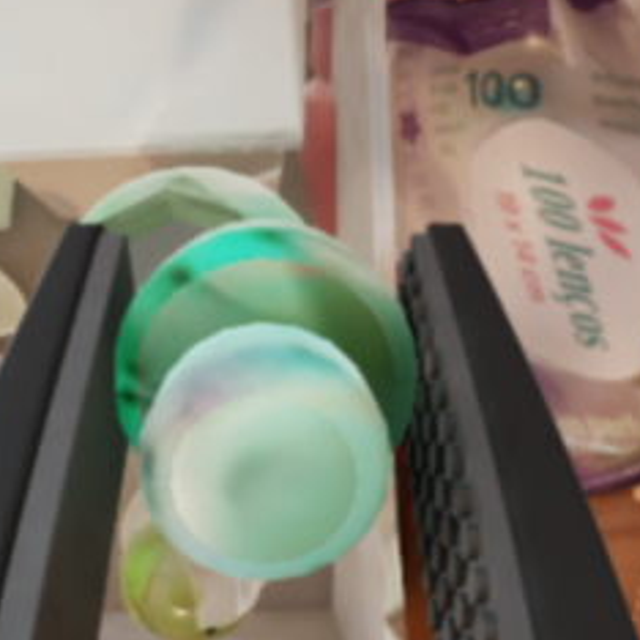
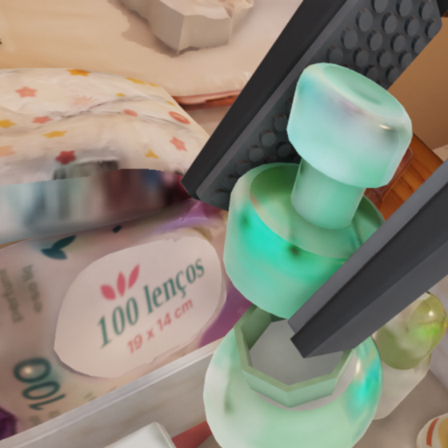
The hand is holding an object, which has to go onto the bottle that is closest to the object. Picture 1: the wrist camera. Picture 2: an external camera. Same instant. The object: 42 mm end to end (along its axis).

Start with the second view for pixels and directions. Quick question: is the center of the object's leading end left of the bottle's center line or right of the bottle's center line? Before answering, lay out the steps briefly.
Lower end at (301, 266), bottle at (297, 333)
Gap along the axis ≈ 5.7 mm
Pushed straight on, it lands at (301, 279)
Its miss has a component of 5.1 px right
Scale that way ≈ 4.24 px/mm
Offset = 5.1 / 4.24 = 1.2 mm
So: right
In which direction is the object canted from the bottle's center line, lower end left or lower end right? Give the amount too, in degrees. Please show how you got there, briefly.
Lower end at (301, 266)
30 mm back along its center line: (340, 158)
If it were straight, that would be at (299, 161)
The difference has a component of 42.7 px right
At about 5.86 px/mm, that's 42.7 / 5.86 = 7.3 mm
Its upper end leans asin(7.3 / 30) = 14° that way, so its lower end points left
So: 14° left
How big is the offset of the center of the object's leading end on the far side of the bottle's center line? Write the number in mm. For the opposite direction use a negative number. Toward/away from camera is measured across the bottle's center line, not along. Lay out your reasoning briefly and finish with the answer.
Lower end at (301, 266), bottle at (297, 333)
Gap along the axis ≈ 5.7 mm
Pushed straight on, it lands at (301, 279)
Its miss has a component of 53.5 px away from the camera
Scale that way ≈ 3.49 px/mm
Offset = 53.5 / 3.49 = 15.3 mm
So: 15.3
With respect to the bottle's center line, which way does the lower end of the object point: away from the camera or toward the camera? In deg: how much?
7° toward
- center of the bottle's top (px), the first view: (172, 286)
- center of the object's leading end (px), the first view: (265, 348)
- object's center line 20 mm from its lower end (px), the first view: (264, 394)
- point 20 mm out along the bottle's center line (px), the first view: (154, 265)
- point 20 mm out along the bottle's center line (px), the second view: (295, 287)
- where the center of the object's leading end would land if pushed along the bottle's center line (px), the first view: (264, 349)
